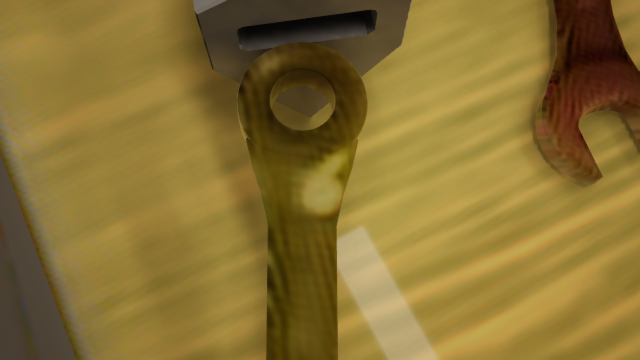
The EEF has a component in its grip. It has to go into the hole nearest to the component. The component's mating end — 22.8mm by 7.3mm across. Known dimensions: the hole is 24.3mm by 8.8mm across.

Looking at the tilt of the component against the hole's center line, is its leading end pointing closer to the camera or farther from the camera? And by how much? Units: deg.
0°
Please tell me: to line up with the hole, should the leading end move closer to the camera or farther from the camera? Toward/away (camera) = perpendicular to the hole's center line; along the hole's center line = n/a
Closer
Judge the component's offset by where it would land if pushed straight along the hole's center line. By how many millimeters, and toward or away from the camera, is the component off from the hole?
5.5 mm away from the camera.
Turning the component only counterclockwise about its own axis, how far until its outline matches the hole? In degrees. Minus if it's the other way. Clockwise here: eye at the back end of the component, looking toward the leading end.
3
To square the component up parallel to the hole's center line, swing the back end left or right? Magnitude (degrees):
Right, 8°
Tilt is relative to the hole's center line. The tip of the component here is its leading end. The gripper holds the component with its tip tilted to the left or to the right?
The tip is tilted to the right.
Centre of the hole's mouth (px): (307, 30)
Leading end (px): (301, 48)
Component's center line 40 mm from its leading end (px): (303, 267)
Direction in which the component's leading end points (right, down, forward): [-0.01, -0.96, 0.29]
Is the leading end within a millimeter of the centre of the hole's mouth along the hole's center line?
Yes
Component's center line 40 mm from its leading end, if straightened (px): (336, 263)
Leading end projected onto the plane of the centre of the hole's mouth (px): (301, 46)
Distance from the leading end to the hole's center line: 5.7 mm
